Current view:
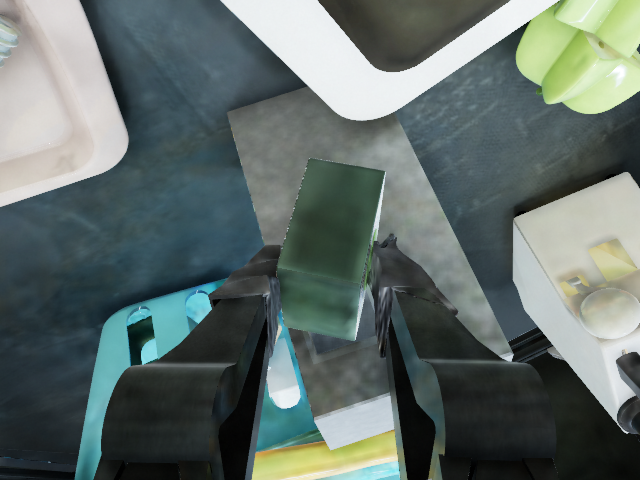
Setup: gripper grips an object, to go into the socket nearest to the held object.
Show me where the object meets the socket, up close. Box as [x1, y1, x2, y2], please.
[200, 170, 450, 420]
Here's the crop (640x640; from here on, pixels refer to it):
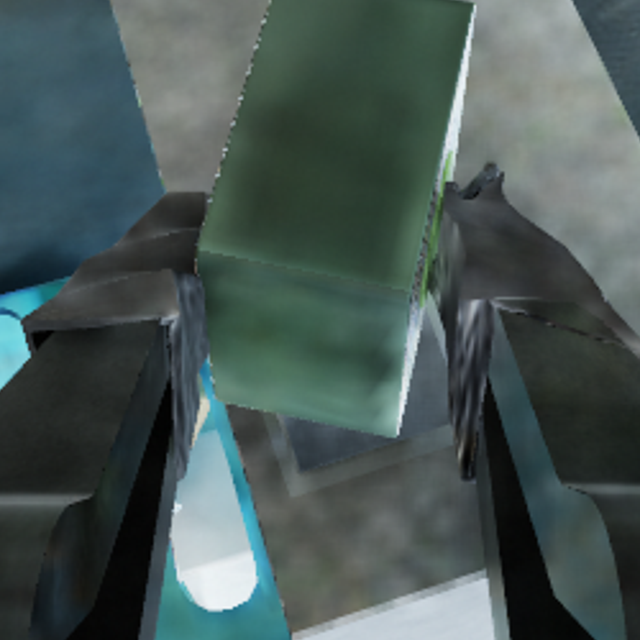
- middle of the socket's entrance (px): [341, 307]
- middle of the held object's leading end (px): [339, 285]
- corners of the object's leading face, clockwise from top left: [288, 144], [453, 175], [396, 443], [215, 405]
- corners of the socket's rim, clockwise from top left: [214, 211], [383, 156], [481, 413], [294, 475]
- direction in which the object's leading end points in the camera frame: [0.01, 0.52, 0.86]
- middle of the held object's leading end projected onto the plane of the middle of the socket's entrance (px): [344, 304]
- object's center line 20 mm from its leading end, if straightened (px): [317, 204]
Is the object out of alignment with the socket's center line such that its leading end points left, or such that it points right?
left
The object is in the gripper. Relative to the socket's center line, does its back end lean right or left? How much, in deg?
7° right
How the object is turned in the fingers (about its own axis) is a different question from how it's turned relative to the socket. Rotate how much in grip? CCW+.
+12°
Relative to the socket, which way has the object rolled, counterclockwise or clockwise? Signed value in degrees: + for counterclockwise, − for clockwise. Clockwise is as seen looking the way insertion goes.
-29
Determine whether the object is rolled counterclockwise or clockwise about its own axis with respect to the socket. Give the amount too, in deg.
29° clockwise
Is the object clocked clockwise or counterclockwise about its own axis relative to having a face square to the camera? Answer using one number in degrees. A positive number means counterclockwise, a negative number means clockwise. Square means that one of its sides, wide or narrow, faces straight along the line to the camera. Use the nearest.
-11
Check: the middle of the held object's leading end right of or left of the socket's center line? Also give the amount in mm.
0.5 mm right
